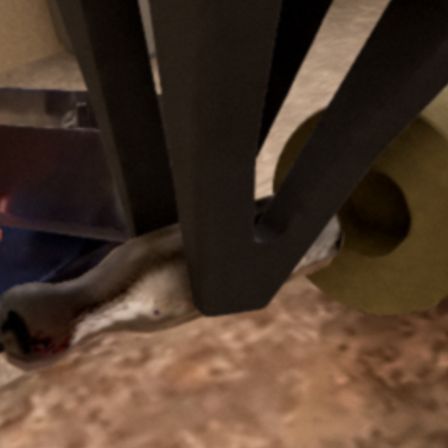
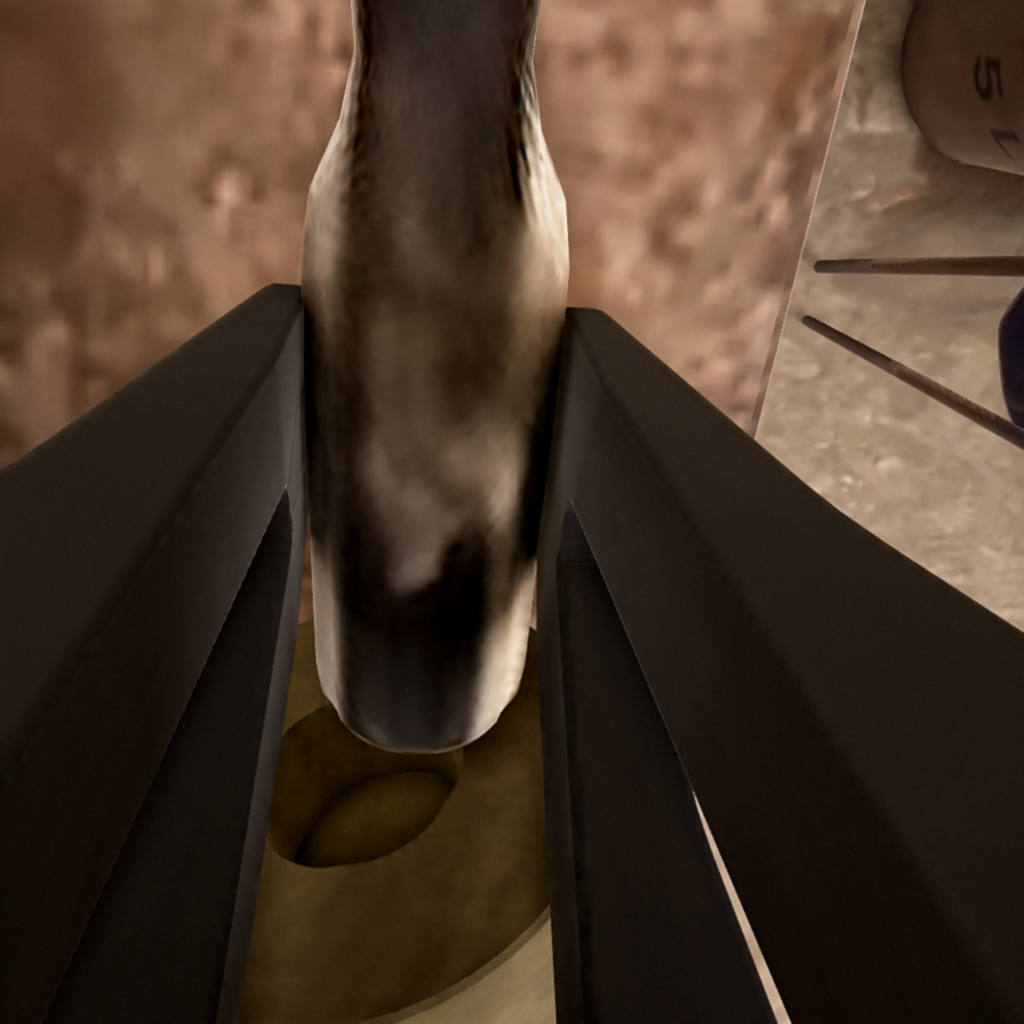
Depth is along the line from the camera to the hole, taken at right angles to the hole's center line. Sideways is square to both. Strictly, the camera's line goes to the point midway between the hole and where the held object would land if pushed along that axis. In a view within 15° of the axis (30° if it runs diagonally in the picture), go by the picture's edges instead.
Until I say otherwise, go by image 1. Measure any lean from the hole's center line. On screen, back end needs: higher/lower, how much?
Lower, 8°
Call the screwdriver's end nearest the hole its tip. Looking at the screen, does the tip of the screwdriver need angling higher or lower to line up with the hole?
Higher
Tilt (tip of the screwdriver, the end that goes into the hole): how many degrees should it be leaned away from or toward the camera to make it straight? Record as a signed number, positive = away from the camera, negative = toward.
12°
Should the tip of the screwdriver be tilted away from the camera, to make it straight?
Yes
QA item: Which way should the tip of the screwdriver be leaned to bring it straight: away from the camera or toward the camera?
The tip should be leaned 12° away from the camera.
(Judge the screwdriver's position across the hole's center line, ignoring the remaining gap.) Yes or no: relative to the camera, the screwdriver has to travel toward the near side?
Yes
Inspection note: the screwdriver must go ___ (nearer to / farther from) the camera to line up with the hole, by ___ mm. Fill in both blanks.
Nearer to, 7.0 mm
